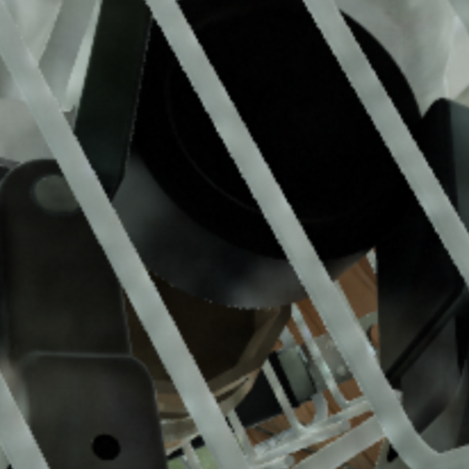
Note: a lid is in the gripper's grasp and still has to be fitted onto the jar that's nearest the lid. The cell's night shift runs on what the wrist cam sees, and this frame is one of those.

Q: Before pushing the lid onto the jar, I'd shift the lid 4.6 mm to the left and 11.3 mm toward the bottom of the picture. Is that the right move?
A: No. Swing the lid's tail end 5.0° to the left and 6.3° toward the bottom of the picture, pivoting on its lower end. Then make that move, and guide it straight on.
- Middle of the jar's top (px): x=178, y=275
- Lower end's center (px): x=236, y=171
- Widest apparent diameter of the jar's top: 242 px
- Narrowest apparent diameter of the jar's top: 226 px
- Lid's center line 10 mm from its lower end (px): x=259, y=139
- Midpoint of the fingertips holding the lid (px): x=282, y=80
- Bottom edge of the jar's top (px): x=175, y=397
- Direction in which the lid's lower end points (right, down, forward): [-0.35, 0.44, 0.82]
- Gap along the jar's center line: 18.5 mm
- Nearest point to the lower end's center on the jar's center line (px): x=205, y=239
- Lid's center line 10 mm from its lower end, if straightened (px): x=254, y=145
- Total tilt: 8.1°
